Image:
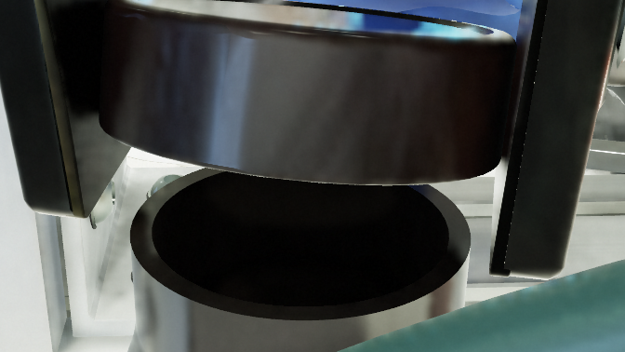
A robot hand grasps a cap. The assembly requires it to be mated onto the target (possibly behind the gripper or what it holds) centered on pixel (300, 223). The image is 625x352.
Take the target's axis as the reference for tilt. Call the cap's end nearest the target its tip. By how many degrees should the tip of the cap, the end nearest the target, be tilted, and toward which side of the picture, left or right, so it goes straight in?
5.2° to the right
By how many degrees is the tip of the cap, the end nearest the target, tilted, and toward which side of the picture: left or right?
5.2° to the left
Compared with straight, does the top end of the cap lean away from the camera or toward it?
away
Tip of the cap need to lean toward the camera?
No
